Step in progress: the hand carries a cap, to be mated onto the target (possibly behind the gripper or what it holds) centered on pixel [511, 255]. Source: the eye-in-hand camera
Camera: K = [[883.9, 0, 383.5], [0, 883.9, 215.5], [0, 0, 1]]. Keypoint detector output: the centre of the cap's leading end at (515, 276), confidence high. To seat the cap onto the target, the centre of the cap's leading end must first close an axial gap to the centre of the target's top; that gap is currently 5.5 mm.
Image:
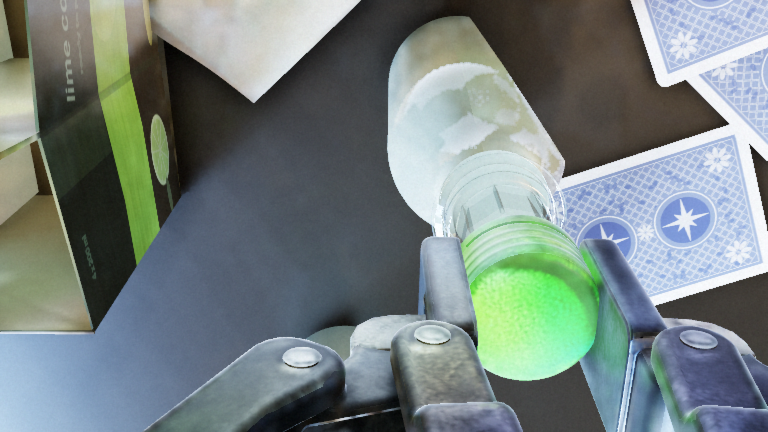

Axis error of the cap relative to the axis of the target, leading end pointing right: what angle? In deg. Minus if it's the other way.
-1

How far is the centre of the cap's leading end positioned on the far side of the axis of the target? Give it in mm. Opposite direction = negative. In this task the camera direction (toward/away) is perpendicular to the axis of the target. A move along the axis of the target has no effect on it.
2

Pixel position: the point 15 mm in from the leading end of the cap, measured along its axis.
(528, 313)

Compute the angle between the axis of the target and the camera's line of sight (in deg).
24°

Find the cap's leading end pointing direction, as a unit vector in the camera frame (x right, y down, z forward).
[-0.01, -0.36, 0.93]

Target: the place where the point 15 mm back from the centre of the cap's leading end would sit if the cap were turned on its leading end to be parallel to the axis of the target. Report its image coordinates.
(527, 312)

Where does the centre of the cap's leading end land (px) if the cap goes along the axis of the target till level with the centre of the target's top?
(512, 265)

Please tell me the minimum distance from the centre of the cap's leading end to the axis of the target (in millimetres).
2 mm
